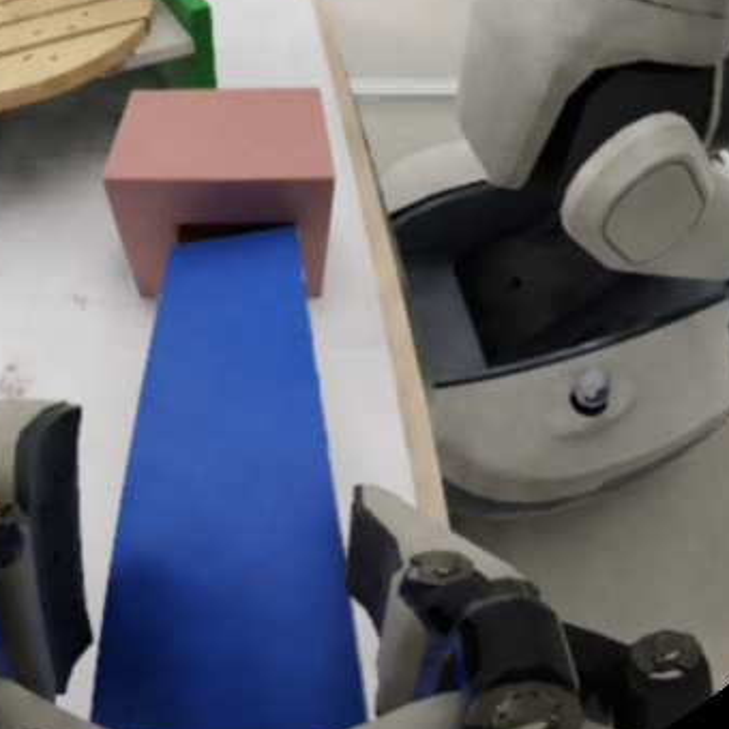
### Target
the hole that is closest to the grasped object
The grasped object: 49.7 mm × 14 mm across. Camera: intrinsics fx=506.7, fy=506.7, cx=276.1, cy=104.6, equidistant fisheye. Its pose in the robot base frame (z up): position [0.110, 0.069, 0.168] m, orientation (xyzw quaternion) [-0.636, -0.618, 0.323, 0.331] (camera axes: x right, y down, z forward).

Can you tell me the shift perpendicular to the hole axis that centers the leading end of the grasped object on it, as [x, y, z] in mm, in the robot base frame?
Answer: [0.0, -0.3, 0.5]
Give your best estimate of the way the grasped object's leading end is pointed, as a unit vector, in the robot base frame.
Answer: [-0.97, -0.02, -0.26]
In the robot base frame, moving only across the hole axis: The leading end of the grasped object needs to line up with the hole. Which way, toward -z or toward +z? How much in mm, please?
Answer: +z, 0.5 mm
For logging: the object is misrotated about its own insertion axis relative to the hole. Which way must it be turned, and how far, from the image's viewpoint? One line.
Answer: clockwise 10 degrees
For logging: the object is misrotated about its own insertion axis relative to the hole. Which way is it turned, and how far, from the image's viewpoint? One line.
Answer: counterclockwise 10 degrees
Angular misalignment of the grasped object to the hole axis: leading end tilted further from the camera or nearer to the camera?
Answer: further
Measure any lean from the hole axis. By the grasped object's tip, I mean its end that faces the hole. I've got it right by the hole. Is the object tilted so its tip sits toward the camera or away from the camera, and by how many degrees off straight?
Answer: Tip away from the camera, 15°
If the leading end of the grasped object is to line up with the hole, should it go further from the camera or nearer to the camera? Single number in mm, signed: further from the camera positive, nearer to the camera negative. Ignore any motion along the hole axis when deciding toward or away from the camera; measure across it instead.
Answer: -0.4
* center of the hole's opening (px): x=235, y=235
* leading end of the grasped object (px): x=235, y=249
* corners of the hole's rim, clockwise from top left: x=171, y=223, x=298, y=222, x=297, y=245, x=176, y=246
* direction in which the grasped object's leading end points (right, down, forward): [-0.05, -0.34, 0.94]
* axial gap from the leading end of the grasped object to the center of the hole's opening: 7.1 mm
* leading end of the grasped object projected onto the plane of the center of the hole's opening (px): x=236, y=236
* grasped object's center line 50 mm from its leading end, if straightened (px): x=232, y=363
